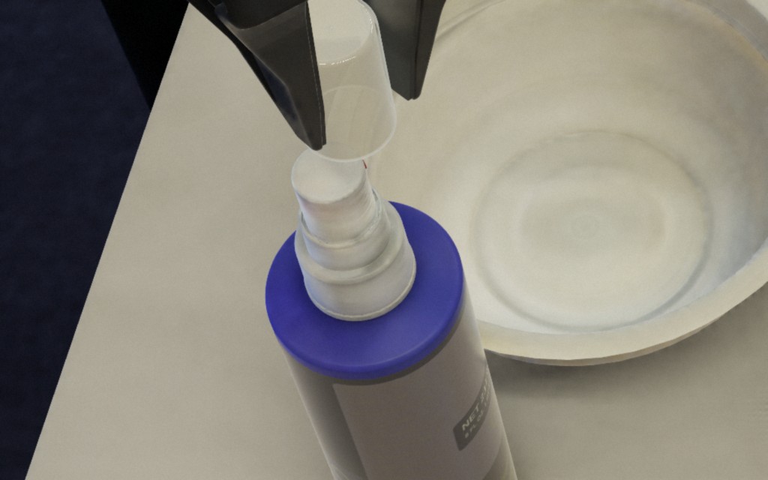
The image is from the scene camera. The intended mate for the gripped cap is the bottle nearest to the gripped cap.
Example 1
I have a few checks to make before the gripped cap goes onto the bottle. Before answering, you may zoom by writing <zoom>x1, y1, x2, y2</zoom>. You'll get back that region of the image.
<zoom>240, 0, 500, 260</zoom>
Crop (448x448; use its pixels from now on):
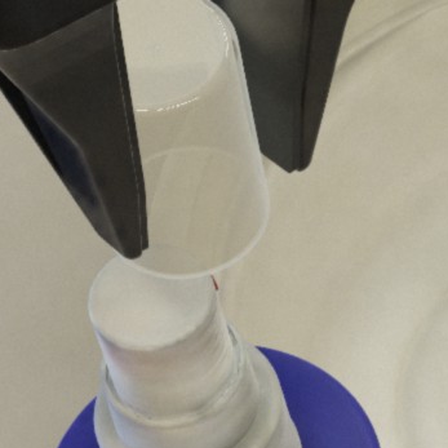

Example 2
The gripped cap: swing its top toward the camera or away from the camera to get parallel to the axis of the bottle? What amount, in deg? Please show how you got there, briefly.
If it were straight, the gripped cap would be seen about 37° from end-on
It's seen about 38° from end-on
Its top leans 38 - 37 = 1° away from the camera, so its bottom points toward the camera
So: Toward, 1°

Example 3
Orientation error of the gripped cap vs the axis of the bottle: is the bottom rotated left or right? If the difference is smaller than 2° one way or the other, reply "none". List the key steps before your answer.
Bottom at (186, 212)
30 mm back along its center line: (155, 67)
If it were straight, that would be at (144, 75)
The difference has a component of 13.3 px right
At about 7.93 px/mm, that's 13.3 / 7.93 = 1.7 mm
Its top leans asin(1.7 / 30) = 3° that way, so its bottom points left
So: Left

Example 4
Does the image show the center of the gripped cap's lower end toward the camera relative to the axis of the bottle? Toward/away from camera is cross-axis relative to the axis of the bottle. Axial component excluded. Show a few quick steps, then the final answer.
Bottom at (186, 212), bottle at (150, 293)
Gap along the axis ≈ 12.6 mm
Pushed straight on, it lands at (203, 265)
Its miss has a component of 10.2 px away from the camera
Scale that way ≈ 6.0 px/mm
Offset = 10.2 / 6.0 = 1.7 mm
So: No

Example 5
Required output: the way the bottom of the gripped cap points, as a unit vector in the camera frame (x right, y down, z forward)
[0.12, 0.57, 0.82]
